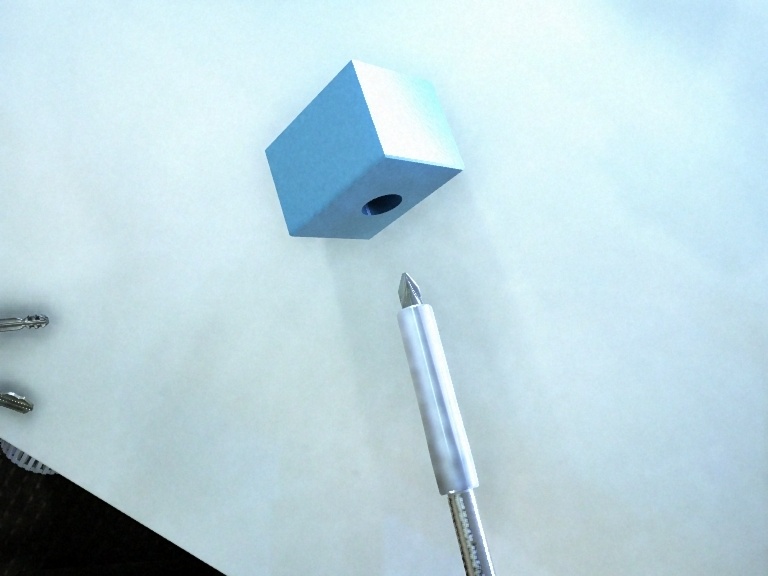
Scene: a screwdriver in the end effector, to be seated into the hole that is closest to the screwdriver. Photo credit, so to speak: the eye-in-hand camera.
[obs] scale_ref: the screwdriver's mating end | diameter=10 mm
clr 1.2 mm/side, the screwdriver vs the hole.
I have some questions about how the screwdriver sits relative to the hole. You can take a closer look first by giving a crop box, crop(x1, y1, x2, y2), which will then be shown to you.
crop(250, 130, 480, 360)
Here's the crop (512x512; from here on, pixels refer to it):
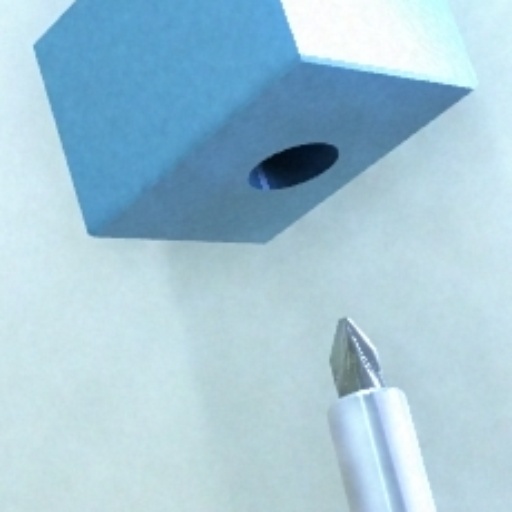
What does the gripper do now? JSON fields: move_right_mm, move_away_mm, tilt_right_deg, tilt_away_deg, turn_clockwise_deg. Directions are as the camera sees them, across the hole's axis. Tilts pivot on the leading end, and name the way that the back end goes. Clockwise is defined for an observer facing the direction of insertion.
{"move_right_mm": 0.2, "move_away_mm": 2.1, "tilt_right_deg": 4, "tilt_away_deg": 2, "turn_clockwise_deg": 0}
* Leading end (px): (343, 318)
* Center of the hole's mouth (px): (293, 167)
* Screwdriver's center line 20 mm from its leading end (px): (382, 470)
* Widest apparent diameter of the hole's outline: 95 px
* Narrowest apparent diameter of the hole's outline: 37 px
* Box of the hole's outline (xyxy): [247, 143, 339, 189]
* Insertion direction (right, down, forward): [-0.30, -0.91, 0.28]
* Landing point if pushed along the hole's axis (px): (290, 161)
